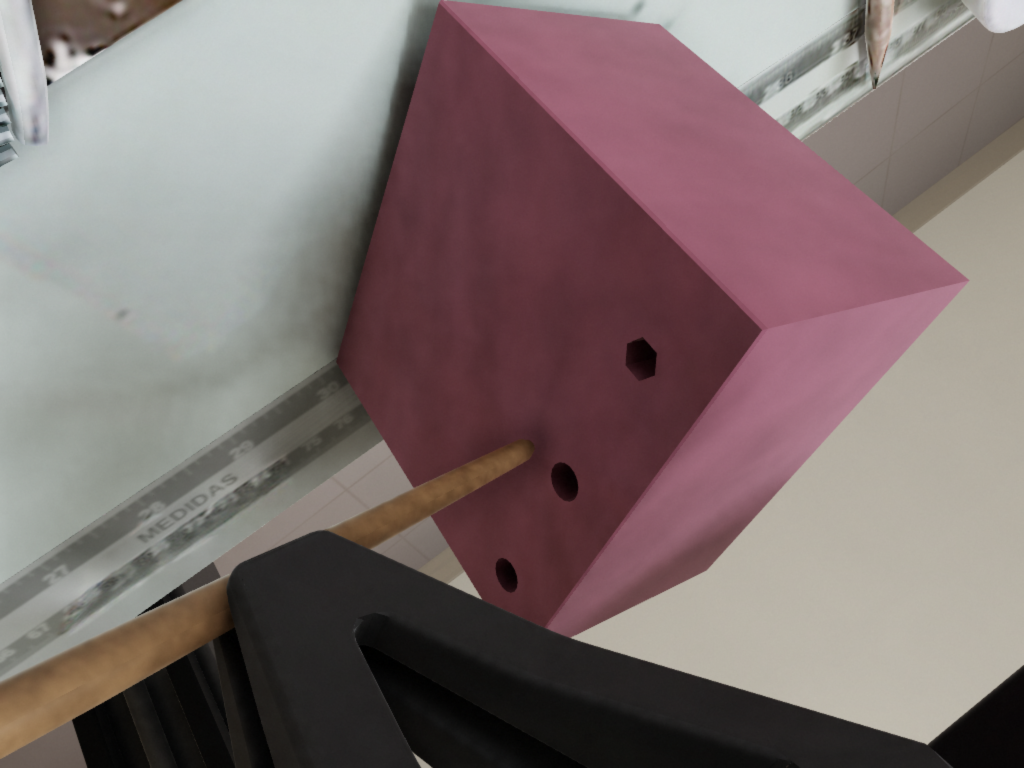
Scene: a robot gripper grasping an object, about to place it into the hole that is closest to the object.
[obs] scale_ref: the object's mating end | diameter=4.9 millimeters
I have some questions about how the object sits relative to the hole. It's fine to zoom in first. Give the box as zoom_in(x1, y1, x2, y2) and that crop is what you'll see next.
zoom_in(360, 350, 610, 600)
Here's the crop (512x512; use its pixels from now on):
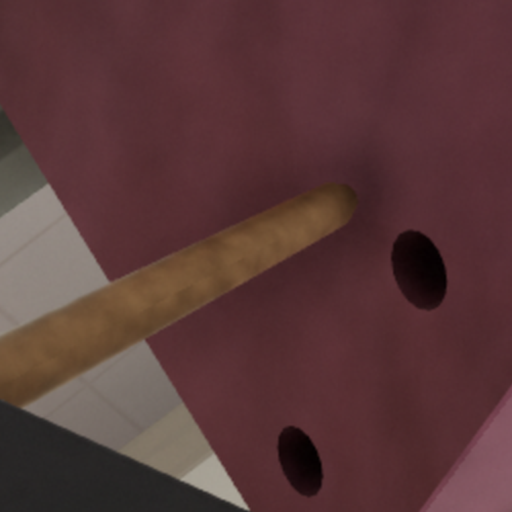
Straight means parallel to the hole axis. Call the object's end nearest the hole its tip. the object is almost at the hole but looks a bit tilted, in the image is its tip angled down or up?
its tip is angled up.
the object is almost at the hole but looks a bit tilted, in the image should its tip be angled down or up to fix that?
its tip should be angled down.
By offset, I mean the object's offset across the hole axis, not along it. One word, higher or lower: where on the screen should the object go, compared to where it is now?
lower
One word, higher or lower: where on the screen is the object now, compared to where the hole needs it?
higher
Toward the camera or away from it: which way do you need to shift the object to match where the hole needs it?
Toward
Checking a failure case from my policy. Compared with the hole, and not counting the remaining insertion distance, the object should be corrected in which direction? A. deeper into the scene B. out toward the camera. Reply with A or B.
B
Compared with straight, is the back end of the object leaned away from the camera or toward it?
Toward the camera
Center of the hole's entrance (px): (418, 270)
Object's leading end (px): (345, 198)
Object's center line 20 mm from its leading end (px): (202, 272)
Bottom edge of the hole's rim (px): (431, 310)
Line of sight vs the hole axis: 52 degrees
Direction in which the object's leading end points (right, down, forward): [0.56, -0.22, 0.80]
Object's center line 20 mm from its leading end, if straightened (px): (150, 256)
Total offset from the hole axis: 8.9 mm
